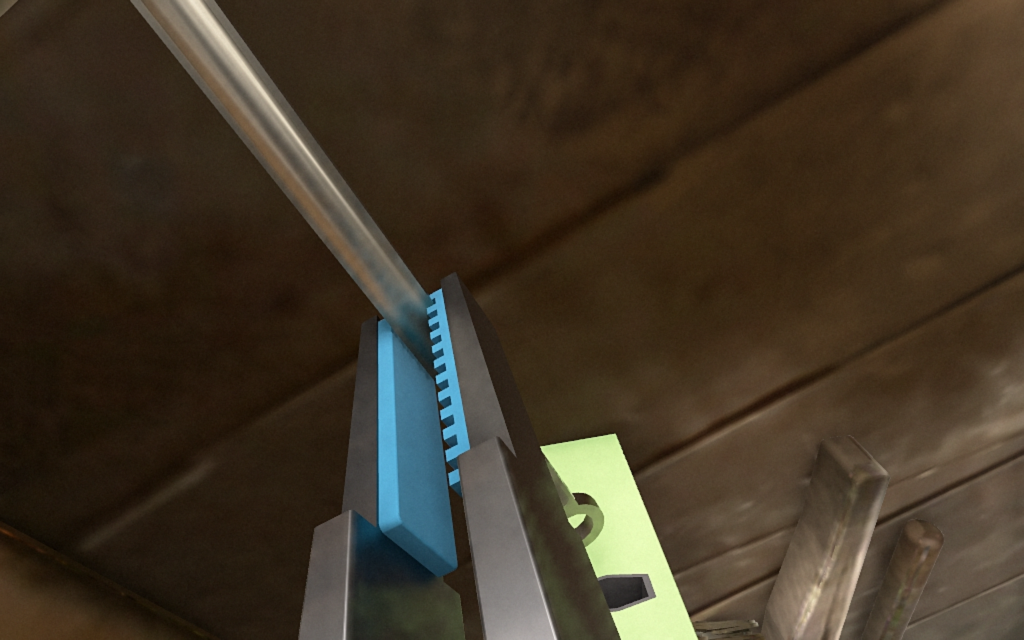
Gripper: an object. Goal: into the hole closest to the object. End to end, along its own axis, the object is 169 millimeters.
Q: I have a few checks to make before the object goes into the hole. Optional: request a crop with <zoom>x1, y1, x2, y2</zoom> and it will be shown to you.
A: <zoom>510, 450, 700, 640</zoom>
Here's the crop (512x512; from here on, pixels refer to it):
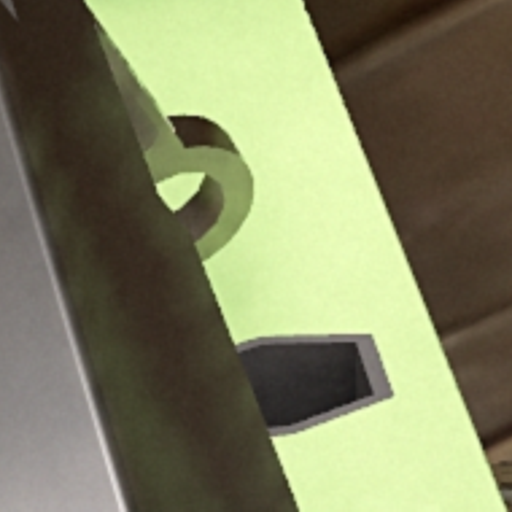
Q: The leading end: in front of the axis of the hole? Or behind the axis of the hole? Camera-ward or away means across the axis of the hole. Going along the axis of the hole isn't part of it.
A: behind
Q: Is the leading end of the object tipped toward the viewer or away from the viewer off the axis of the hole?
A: away
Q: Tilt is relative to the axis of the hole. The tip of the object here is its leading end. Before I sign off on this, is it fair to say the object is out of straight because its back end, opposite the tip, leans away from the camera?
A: No
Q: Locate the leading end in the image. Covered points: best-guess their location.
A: (200, 241)
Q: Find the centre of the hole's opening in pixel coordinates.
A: (274, 384)
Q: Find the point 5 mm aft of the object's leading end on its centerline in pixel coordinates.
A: (180, 215)
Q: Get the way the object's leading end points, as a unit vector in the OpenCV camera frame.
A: [0.46, 0.72, 0.53]
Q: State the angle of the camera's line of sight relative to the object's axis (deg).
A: 37°
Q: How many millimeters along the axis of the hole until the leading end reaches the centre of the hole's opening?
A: 17 mm
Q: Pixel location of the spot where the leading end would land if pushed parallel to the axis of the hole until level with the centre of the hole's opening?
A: (208, 344)
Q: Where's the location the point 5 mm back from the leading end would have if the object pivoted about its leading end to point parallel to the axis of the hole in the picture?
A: (197, 208)
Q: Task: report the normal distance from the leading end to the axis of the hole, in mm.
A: 8 mm
